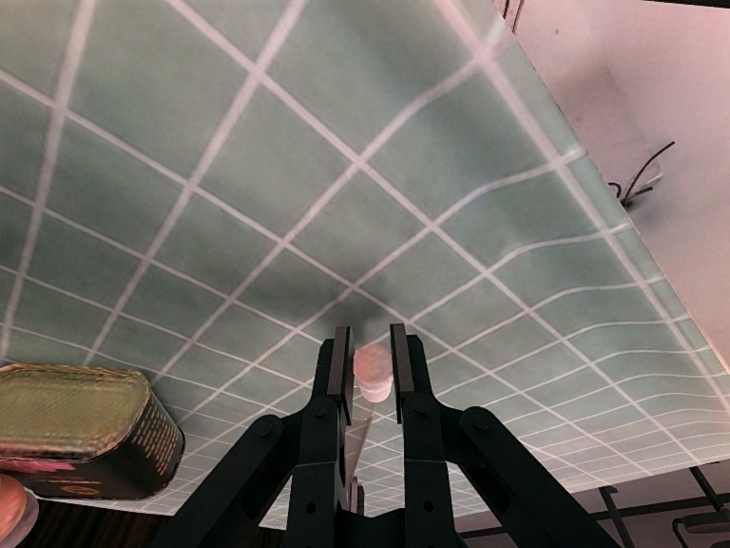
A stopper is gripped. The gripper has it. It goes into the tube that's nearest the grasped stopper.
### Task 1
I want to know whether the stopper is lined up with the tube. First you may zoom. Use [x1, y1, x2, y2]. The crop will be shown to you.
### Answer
[310, 330, 420, 440]
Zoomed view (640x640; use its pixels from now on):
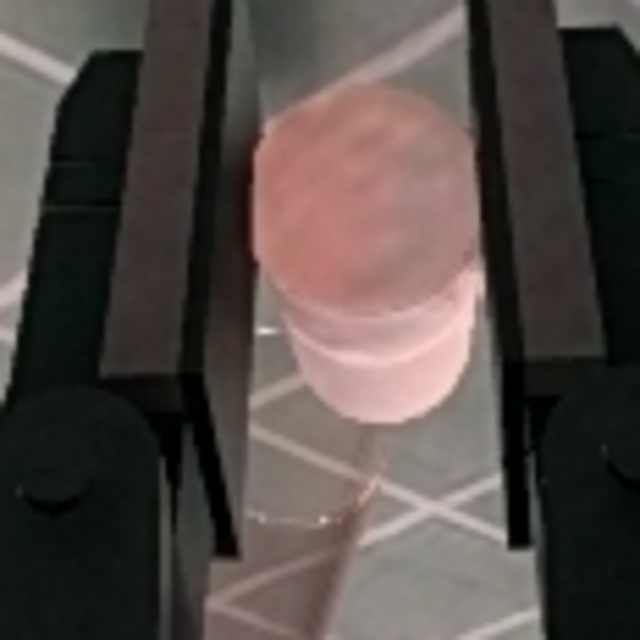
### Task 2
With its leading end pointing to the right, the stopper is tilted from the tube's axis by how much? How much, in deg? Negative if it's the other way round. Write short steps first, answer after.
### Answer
Leading end at (382, 337)
20 mm back along its center line: (370, 237)
If it were straight, that would be at (418, 222)
The difference has a component of 42.1 px to the left
At about 12.1 px/mm, that's 42.1 / 12.1 = 3.5 mm
Its tail end leans asin(3.5 / 20) = 10° that way, so its leading end points to the right
Answer: 10
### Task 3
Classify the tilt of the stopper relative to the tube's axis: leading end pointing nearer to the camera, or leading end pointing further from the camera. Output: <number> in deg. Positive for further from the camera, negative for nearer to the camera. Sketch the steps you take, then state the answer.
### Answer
Leading end at (382, 337)
20 mm back along its center line: (370, 237)
If it were straight, that would be at (418, 222)
The difference has a component of 25.4 px nearer to the camera
At about 10.74 px/mm, that's 25.4 / 10.74 = 2.4 mm
Its tail end leans asin(2.4 / 20) = 7° that way, so its leading end points further from the camera
Answer: 7
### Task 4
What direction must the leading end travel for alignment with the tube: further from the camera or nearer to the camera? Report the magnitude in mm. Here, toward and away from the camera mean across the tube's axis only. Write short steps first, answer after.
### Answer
Leading end at (382, 337), tube at (291, 421)
Gap along the axis ≈ 13.2 mm
Pushed straight in, it lands at (362, 403)
Its miss has a component of 39.3 px further from the camera
Scale that way ≈ 10.18 px/mm
Offset = 39.3 / 10.18 = 3.9 mm
Answer: 3.9 mm nearer
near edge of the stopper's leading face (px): (360, 424)
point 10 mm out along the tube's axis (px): (303, 371)
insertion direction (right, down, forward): [-0.13, 0.72, 0.68]
